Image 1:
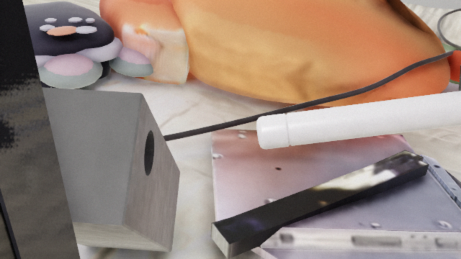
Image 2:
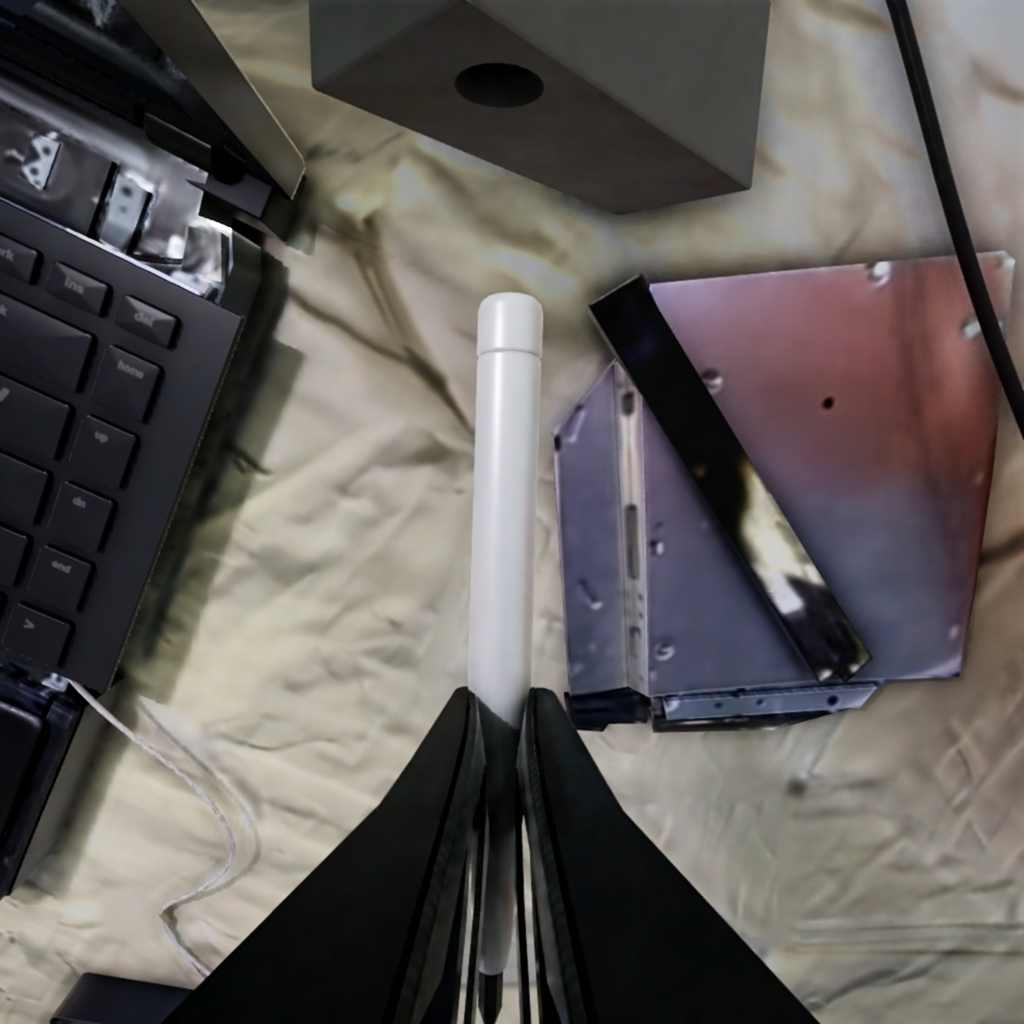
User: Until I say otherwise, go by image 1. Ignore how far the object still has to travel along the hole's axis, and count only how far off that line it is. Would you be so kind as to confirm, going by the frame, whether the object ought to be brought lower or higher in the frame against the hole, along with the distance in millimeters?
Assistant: Lower, 8 mm
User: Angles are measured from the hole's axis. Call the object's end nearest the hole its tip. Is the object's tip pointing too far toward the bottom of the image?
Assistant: Yes
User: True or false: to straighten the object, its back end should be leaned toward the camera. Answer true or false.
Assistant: false
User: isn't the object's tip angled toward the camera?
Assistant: no
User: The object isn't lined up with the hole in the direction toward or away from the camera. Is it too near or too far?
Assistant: Too near
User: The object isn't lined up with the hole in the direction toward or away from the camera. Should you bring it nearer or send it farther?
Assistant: Farther
